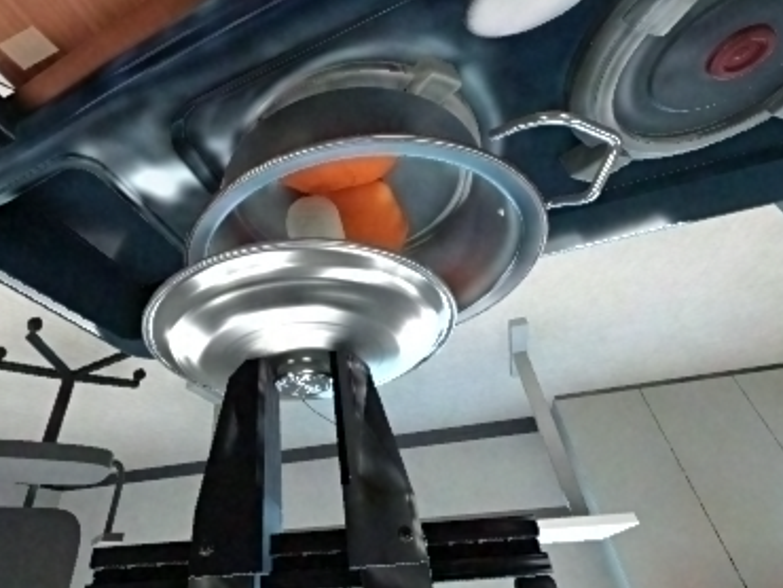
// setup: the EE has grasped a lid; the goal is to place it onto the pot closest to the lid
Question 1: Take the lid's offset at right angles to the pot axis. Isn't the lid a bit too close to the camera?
No

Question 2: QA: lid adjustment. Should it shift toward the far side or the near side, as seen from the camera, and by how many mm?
Near side, 20.3 mm

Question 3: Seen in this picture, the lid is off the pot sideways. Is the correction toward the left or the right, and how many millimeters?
Toward the right, 19.3 mm

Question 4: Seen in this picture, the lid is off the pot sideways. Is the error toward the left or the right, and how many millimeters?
Toward the left, 19.3 mm

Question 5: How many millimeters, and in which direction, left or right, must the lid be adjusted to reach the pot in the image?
19.3 mm, right

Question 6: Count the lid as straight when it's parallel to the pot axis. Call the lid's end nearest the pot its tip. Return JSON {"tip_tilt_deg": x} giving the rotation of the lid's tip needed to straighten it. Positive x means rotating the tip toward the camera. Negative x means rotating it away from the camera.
{"tip_tilt_deg": 2.7}

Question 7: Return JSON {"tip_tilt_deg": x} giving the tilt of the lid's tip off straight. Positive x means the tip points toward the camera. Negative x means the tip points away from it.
{"tip_tilt_deg": -2.7}
